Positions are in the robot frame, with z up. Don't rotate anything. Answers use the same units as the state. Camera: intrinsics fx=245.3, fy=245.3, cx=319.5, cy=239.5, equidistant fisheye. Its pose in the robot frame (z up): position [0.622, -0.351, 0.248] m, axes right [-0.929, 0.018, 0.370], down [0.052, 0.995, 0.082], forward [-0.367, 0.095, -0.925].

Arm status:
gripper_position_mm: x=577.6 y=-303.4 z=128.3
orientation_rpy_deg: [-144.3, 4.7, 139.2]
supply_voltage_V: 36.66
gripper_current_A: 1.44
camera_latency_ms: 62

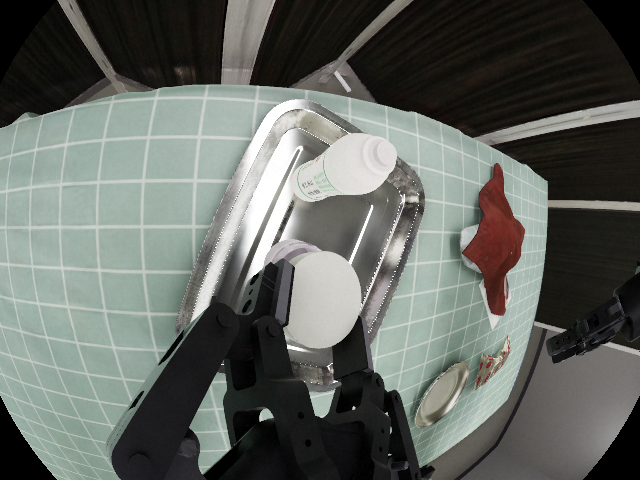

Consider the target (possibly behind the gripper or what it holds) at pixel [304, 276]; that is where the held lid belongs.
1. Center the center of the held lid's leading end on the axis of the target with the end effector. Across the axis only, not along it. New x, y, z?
x=570.6 y=-307.0 z=128.3
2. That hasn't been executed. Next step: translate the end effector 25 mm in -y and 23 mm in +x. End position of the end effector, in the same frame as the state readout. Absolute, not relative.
x=600.6 y=-328.4 z=128.3
